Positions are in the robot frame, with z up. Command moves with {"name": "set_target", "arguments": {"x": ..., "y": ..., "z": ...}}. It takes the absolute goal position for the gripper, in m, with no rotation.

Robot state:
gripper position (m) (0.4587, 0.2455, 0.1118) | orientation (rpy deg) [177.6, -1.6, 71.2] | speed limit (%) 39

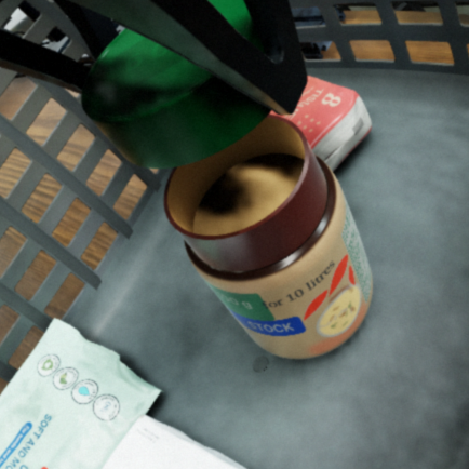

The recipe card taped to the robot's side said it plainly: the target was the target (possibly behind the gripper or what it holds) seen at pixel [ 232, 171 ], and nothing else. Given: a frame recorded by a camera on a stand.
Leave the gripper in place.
{"name": "set_target", "arguments": {"x": 0.4587, "y": 0.2455, "z": 0.1118}}

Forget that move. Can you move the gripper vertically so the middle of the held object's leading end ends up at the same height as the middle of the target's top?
{"name": "set_target", "arguments": {"x": 0.4587, "y": 0.2455, "z": 0.0821}}
